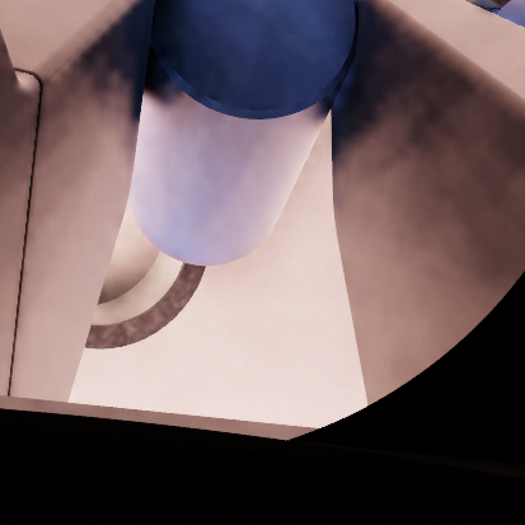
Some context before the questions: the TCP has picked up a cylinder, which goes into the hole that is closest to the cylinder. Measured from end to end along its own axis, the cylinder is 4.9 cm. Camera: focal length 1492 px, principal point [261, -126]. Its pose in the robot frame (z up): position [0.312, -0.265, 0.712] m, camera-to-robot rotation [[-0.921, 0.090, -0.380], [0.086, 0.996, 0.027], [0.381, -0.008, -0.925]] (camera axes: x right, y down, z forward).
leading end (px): [206, 189]
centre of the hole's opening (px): [112, 243]
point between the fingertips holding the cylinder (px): [231, 18]
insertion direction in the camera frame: [-0.38, 0.01, 0.92]
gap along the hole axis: 6.6 mm
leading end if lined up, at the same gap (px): [131, 258]
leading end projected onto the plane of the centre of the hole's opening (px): [185, 177]

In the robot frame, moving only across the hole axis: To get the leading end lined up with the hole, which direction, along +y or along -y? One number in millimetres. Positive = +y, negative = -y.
+5.6

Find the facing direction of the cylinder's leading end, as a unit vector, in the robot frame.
[-0.19, 0.46, -0.86]

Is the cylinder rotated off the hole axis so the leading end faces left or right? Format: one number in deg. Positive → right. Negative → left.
+14

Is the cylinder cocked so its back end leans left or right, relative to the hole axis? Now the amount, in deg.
left, 14°

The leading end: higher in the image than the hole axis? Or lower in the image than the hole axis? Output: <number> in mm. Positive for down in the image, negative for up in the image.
-6.3

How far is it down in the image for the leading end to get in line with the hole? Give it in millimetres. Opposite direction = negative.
+6.3

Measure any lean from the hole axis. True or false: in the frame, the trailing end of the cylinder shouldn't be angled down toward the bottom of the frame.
False

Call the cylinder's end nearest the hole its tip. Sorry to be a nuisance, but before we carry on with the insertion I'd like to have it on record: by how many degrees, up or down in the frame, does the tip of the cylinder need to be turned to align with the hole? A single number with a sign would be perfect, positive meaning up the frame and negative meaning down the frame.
+26°

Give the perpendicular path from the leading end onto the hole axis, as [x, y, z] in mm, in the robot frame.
[8.6, 5.6, 0.0]

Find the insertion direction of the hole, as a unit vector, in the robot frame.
[0.00, 0.00, -1.00]

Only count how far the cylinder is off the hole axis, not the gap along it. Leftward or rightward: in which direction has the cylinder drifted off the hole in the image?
Rightward
